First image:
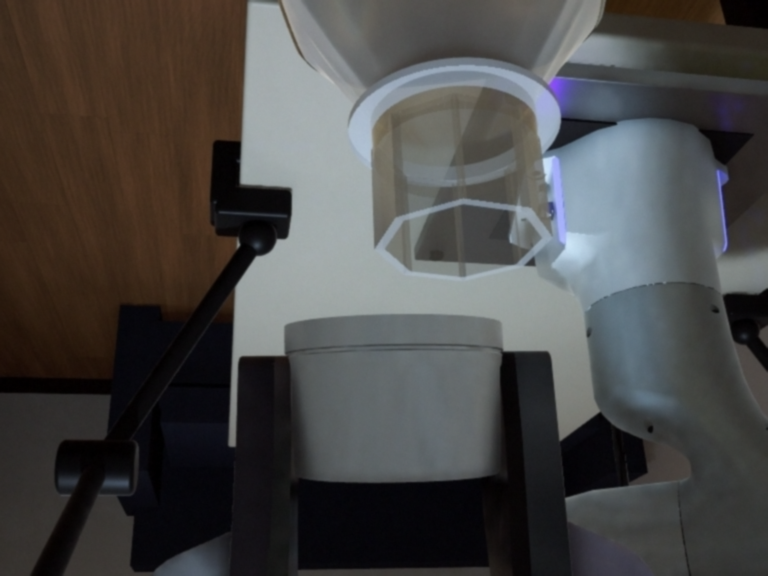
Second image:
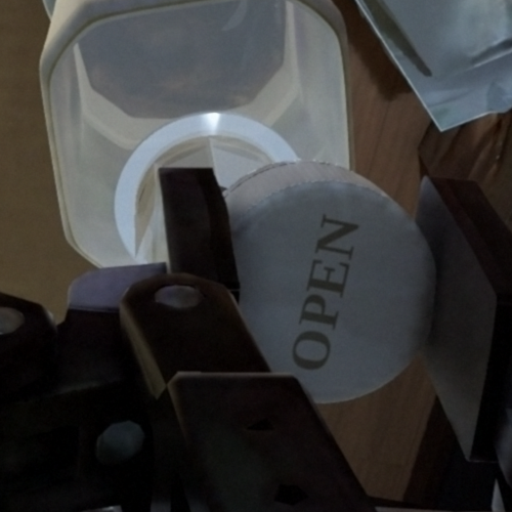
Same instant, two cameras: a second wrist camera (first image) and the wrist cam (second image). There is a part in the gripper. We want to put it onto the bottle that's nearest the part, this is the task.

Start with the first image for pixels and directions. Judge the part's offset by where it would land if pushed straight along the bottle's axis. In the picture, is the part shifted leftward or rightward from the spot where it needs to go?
It's shifted leftward.
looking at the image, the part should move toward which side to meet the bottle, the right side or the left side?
the right side
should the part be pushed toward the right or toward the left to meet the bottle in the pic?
toward the right
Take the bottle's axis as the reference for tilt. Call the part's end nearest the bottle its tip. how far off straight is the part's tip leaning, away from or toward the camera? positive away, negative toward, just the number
-16°
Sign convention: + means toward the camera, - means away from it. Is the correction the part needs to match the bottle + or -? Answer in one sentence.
The correction is +.
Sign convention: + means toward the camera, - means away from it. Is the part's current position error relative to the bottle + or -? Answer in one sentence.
The error is -.
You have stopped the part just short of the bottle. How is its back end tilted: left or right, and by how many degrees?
Left, 2°
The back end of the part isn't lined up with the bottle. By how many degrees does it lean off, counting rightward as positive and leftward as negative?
-2°
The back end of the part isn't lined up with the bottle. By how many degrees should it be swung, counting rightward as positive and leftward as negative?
+2°
